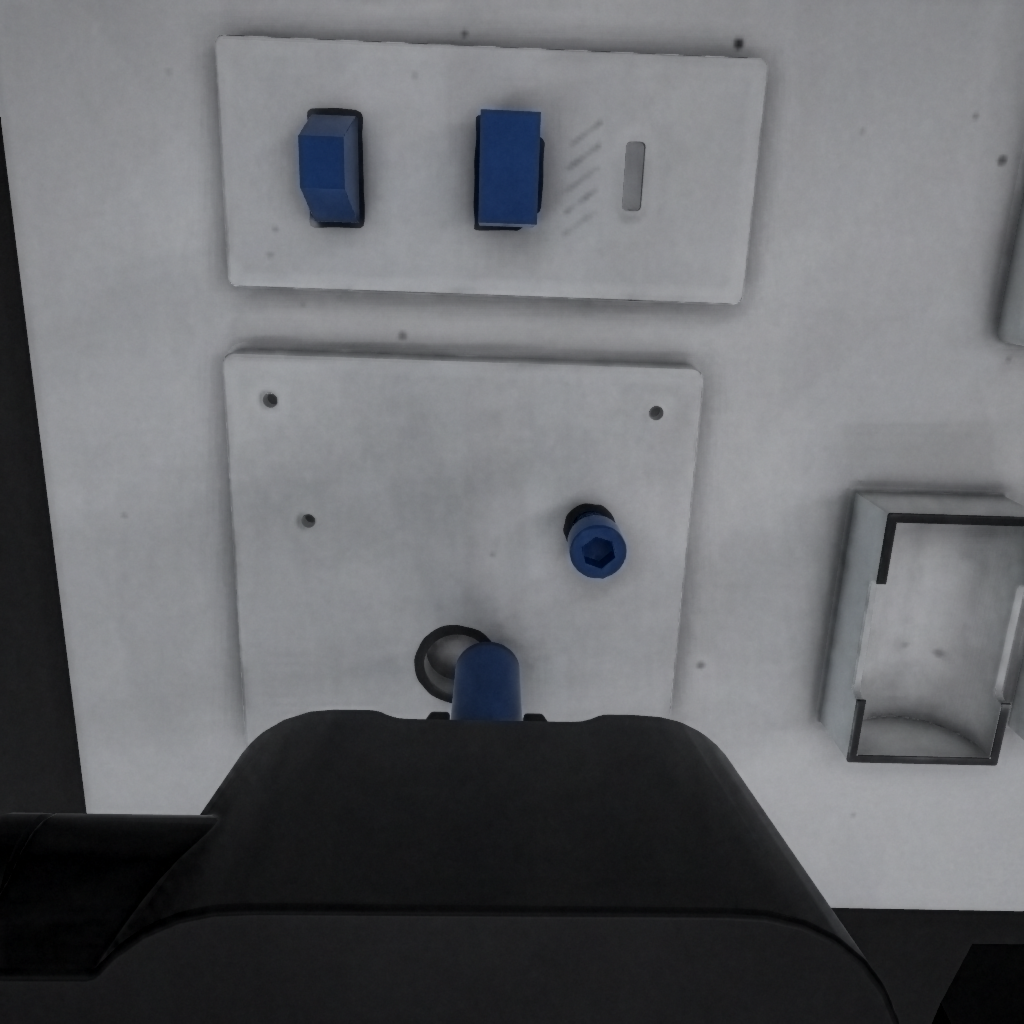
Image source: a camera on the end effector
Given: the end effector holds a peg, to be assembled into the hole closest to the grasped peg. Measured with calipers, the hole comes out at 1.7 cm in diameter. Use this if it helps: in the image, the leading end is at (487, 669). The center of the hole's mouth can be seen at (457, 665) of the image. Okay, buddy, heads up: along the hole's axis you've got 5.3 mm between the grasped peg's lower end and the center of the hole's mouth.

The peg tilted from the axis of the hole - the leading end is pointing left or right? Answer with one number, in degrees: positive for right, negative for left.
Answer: 0
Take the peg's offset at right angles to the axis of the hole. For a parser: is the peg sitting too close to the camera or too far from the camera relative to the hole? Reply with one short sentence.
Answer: It is too close to the camera.
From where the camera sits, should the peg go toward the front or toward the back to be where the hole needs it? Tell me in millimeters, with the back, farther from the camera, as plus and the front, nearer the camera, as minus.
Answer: +2 mm
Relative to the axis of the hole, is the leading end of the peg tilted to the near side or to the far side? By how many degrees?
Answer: Near side, 1°
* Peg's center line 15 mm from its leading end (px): (486, 700)
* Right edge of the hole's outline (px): (491, 666)
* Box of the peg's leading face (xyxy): [455, 640, 519, 698]
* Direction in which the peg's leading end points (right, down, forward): [-0.02, -0.30, 0.95]
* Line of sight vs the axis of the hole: 27°
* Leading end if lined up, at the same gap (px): (456, 674)
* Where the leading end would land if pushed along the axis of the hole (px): (487, 660)
